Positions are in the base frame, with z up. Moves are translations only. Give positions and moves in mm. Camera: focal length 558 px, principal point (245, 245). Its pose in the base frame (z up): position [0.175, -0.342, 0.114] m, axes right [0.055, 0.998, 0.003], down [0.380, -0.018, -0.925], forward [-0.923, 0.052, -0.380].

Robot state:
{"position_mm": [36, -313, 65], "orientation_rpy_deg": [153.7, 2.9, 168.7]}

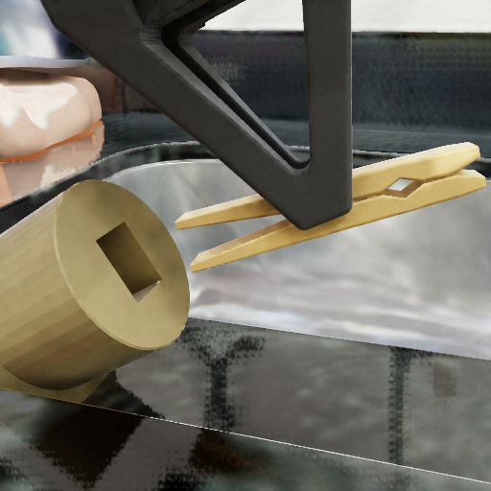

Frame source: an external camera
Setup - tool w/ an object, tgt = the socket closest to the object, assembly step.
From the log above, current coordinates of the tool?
[36, -313, 65]
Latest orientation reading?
[153.7, 2.9, 168.7]
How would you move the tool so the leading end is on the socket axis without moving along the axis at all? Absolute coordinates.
[37, -316, 68]
